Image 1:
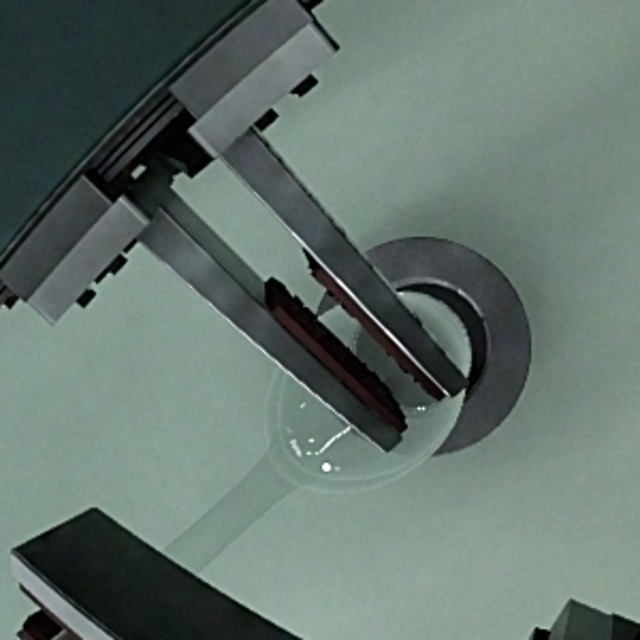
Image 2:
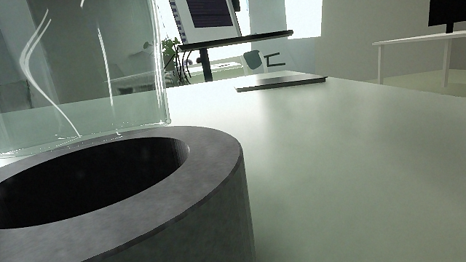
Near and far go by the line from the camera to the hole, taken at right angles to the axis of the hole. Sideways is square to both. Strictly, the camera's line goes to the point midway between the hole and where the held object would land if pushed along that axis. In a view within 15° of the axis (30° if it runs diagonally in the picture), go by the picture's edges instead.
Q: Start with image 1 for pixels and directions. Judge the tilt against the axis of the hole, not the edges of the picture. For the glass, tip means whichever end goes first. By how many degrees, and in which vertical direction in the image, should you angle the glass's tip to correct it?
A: 12° down
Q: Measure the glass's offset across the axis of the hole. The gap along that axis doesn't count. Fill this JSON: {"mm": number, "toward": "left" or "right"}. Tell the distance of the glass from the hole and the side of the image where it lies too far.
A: {"mm": 3.0, "toward": "left"}
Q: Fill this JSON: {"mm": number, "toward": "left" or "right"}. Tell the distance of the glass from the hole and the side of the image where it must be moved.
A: {"mm": 3.0, "toward": "right"}
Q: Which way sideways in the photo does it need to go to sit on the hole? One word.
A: right
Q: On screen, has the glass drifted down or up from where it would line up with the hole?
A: Down
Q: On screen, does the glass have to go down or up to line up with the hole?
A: Up
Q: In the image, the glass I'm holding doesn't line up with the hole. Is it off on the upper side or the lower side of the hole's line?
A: lower
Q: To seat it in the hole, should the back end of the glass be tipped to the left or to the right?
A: right
